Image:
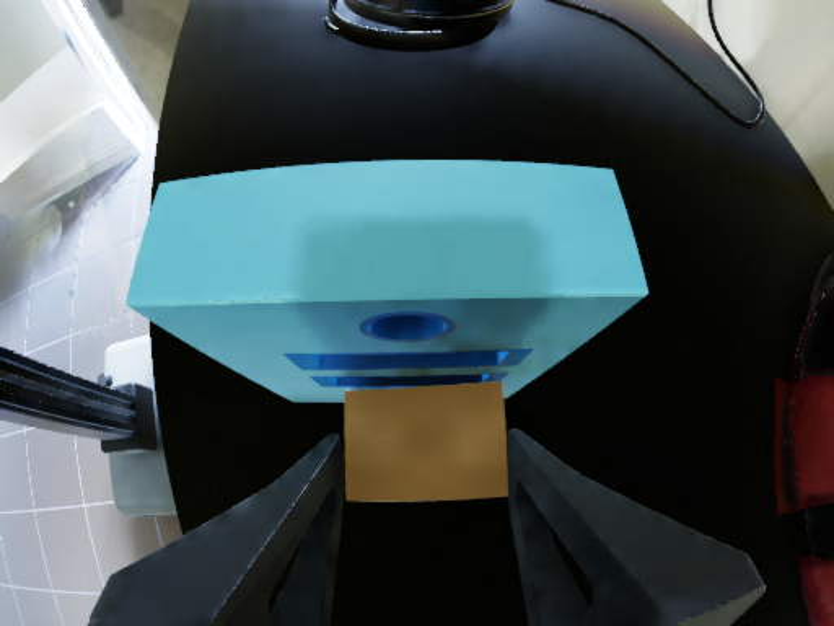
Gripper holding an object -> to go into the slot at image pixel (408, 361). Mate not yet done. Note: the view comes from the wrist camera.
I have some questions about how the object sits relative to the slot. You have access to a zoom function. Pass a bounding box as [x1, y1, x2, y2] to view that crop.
[210, 200, 620, 610]
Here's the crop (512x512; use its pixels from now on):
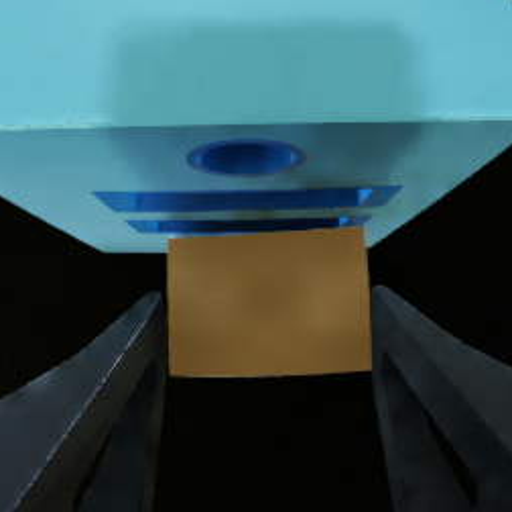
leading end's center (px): (266,236)
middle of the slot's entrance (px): (247,201)
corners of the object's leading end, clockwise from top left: (166,237), (364,224), (361,233), (181,244)
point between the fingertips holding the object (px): (267,312)
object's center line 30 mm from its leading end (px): (271,357)
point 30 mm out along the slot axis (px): (251,346)
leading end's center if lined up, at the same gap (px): (248,219)
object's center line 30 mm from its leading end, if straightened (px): (269,357)
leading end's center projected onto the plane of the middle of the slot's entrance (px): (266,221)
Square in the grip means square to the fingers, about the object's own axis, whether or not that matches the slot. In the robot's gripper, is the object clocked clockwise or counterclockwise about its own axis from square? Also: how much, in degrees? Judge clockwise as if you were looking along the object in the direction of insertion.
counterclockwise, 7.8°
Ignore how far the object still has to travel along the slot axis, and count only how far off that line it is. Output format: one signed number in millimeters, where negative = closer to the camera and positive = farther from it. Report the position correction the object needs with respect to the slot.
-22
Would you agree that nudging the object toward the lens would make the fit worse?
No
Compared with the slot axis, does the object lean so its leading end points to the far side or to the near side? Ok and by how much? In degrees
near side, 0.6°
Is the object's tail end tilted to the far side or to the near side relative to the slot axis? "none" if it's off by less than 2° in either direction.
none
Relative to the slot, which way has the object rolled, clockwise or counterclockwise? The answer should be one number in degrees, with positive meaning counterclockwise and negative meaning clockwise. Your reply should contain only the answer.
8.7
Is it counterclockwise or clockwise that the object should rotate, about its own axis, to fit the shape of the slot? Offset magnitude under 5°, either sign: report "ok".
clockwise
